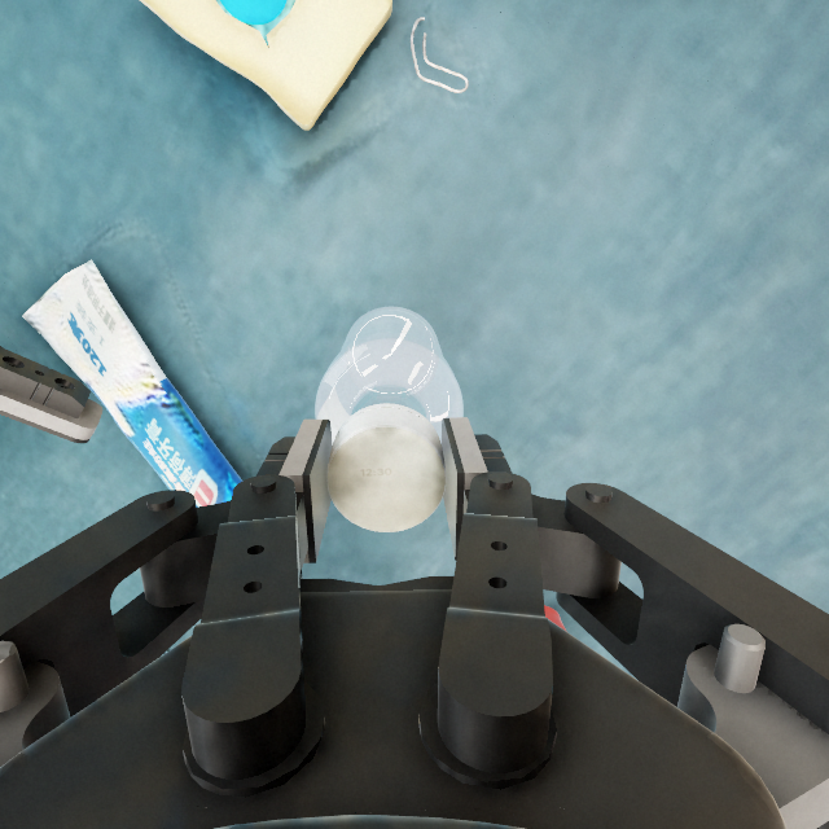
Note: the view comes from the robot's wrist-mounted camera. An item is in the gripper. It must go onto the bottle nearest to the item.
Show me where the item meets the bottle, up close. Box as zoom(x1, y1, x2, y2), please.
zoom(290, 370, 480, 560)
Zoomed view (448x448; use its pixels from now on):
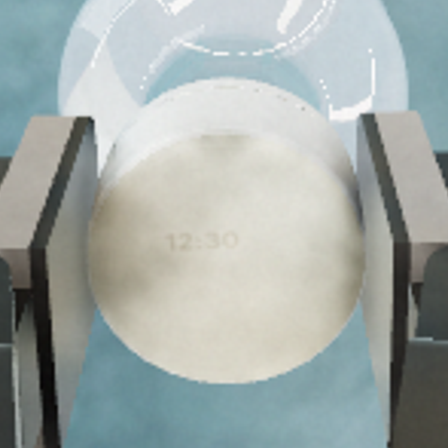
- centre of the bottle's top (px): (231,149)
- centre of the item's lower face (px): (229,199)
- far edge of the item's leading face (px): (221,313)
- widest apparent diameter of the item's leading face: 258 px
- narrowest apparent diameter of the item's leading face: 235 px
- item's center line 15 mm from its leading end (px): (226,255)
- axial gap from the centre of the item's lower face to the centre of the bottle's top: 0.0215 m
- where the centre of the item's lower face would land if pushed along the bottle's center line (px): (232,147)
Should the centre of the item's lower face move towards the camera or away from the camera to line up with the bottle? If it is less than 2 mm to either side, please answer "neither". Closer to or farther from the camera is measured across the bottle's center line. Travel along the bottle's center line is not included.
neither
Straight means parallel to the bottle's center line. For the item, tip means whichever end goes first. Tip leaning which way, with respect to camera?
Toward the camera.
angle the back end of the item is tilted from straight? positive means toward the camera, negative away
-5°
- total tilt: 6°
